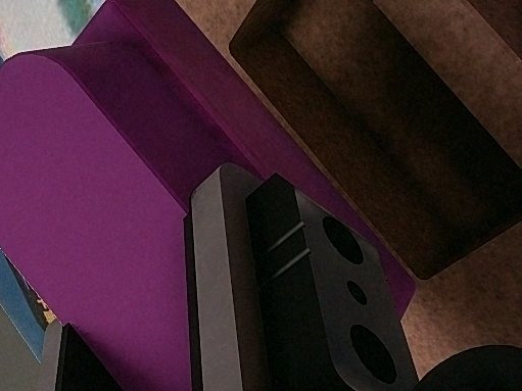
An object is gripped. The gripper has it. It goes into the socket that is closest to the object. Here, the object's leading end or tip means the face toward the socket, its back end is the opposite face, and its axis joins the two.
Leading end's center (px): (226, 198)
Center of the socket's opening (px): (367, 115)
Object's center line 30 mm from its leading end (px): (146, 248)
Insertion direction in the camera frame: [0.73, -0.47, 0.50]
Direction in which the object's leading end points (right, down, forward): [0.48, -0.34, 0.81]
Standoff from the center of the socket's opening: 34.5 mm
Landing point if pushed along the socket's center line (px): (344, 126)

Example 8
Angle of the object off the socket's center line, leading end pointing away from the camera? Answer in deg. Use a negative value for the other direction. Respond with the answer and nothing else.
24.5

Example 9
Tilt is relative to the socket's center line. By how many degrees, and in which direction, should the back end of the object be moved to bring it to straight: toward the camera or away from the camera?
24.5°, away from the camera

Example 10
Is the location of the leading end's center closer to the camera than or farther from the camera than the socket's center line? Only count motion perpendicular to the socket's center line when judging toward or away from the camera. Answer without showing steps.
Farther

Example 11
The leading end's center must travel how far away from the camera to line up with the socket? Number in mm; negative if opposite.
-5.9

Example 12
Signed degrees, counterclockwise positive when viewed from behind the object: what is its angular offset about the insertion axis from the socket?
-2.3

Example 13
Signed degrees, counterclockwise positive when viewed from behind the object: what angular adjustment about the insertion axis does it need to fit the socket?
+2.3
